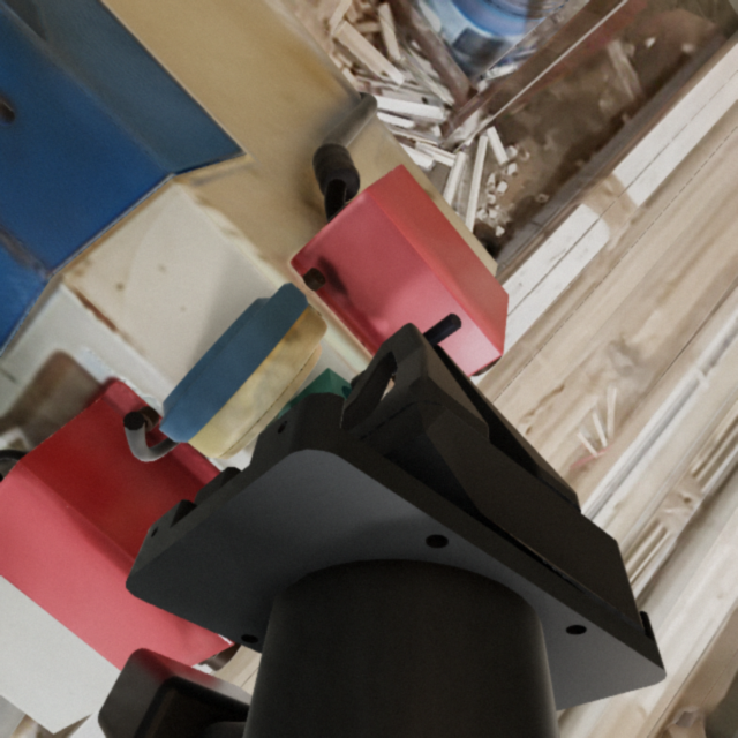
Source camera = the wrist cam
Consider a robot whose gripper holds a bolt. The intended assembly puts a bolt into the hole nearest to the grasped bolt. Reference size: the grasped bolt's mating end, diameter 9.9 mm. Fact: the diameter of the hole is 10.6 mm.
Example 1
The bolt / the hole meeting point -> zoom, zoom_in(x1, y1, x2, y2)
zoom_in(280, 340, 400, 460)
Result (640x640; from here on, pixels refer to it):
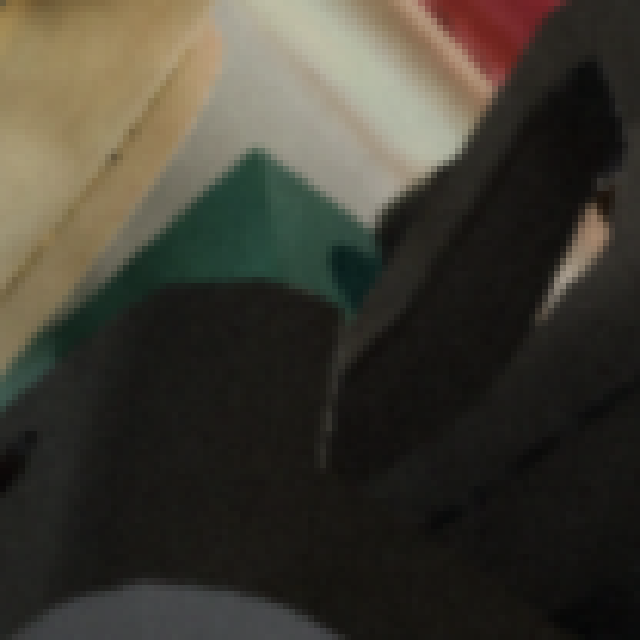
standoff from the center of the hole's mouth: 4 mm
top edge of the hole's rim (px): (333, 247)

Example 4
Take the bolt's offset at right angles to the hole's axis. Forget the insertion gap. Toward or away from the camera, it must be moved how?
Toward the camera

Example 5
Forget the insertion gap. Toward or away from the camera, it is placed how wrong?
Too far away from the camera

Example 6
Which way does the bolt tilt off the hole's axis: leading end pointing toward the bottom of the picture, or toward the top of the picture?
up
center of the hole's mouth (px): (383, 305)
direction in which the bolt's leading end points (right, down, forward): [-0.66, 0.49, 0.57]
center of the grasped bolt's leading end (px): (426, 261)
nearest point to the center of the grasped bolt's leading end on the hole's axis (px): (421, 272)
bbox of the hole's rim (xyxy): [328, 244, 437, 366]

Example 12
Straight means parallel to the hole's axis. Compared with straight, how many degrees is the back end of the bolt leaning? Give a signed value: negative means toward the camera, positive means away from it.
-17°

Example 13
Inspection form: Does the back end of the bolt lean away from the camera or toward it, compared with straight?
The back end leans 17° toward the camera.
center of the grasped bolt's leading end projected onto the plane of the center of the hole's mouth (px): (389, 294)
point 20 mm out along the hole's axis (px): (592, 124)
